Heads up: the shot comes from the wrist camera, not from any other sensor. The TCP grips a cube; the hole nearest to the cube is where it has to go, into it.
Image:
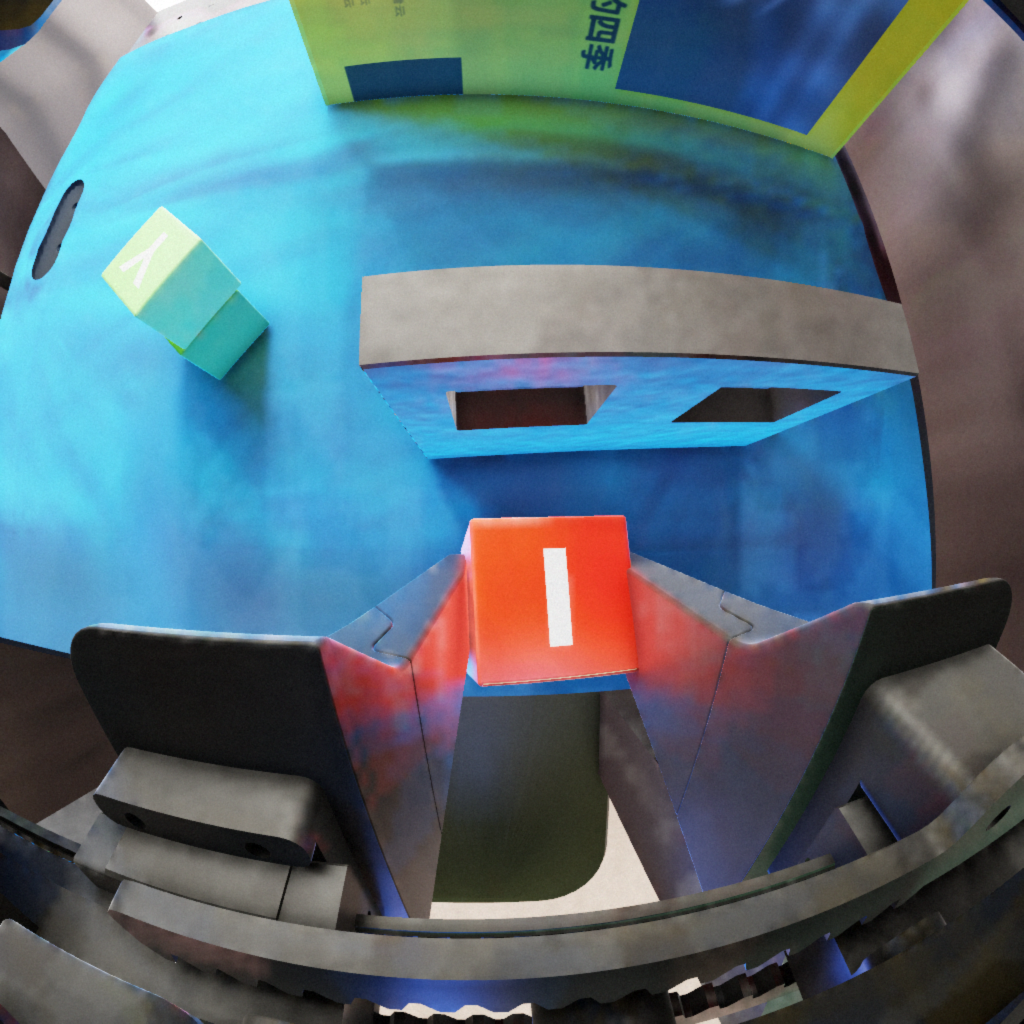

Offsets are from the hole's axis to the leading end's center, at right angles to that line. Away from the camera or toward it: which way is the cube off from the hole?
toward

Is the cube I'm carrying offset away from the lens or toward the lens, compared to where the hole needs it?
It's offset toward the lens.

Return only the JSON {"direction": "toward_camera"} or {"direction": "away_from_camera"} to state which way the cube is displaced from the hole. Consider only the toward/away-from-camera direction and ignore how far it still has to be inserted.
{"direction": "toward_camera"}

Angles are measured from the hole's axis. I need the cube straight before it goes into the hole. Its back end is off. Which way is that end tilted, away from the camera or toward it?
Toward the camera.

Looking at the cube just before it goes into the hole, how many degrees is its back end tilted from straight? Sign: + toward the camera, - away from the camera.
+11°
